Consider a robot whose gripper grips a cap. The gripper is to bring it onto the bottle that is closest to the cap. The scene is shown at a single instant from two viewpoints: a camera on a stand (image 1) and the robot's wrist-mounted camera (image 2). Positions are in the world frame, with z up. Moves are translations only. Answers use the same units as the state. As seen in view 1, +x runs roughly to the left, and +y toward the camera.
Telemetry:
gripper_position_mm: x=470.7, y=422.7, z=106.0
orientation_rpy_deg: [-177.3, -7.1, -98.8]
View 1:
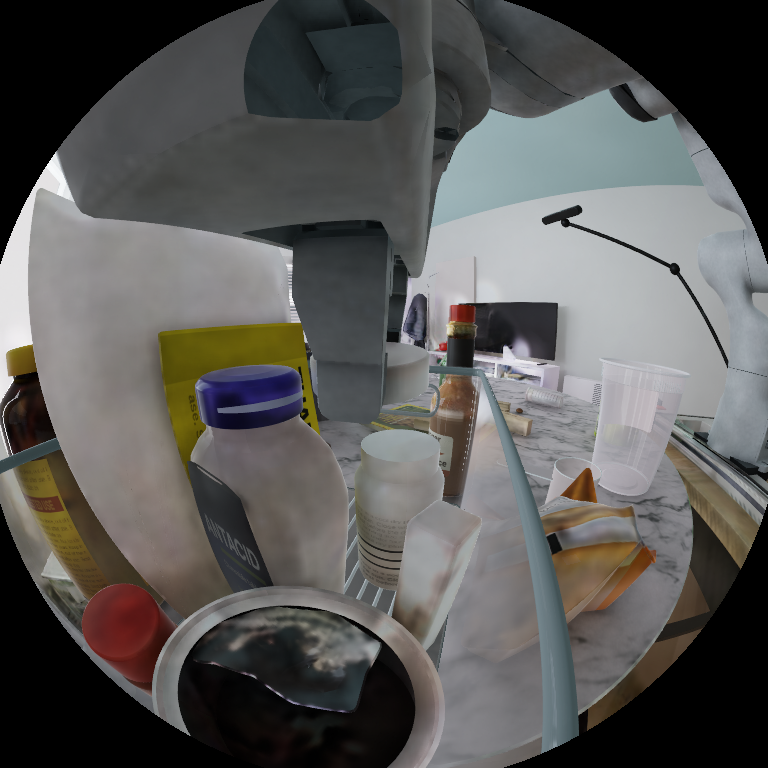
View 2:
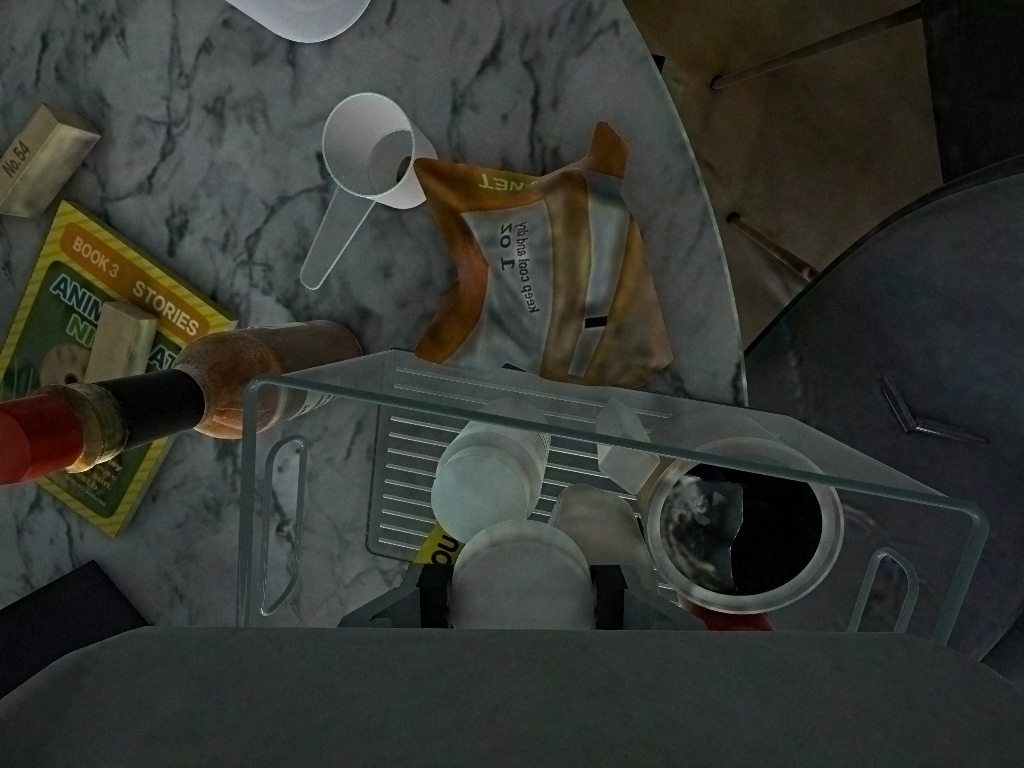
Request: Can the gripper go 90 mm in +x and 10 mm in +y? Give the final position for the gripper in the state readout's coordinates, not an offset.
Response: x=560.7, y=432.7, z=106.0
